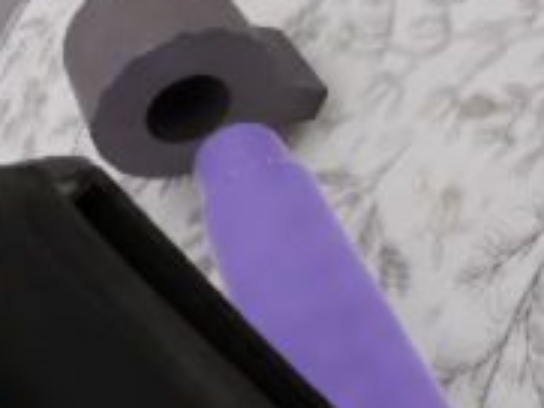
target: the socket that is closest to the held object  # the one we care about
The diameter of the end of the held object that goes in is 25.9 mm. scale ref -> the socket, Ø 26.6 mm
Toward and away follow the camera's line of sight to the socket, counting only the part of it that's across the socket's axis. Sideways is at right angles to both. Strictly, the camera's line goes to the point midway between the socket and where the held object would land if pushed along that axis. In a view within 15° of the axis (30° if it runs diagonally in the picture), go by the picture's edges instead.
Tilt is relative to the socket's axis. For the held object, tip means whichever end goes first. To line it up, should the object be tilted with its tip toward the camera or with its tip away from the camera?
Tilt it 9.9° with its tip toward the camera.
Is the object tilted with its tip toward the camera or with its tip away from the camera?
It's tilted 9.9° with its tip away from the camera.
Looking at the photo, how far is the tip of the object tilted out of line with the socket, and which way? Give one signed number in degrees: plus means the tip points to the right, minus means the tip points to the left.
4.5°
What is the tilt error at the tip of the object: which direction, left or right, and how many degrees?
Right, 4.5°
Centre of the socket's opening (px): (189, 110)
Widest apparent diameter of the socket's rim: 91 px
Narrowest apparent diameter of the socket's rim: 61 px
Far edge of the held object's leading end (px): (253, 185)
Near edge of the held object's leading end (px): (221, 126)
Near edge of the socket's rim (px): (172, 83)
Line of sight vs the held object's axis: 42.7°
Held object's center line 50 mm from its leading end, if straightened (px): (324, 298)
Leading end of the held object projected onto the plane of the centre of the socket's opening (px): (203, 100)
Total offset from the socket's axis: 5 mm
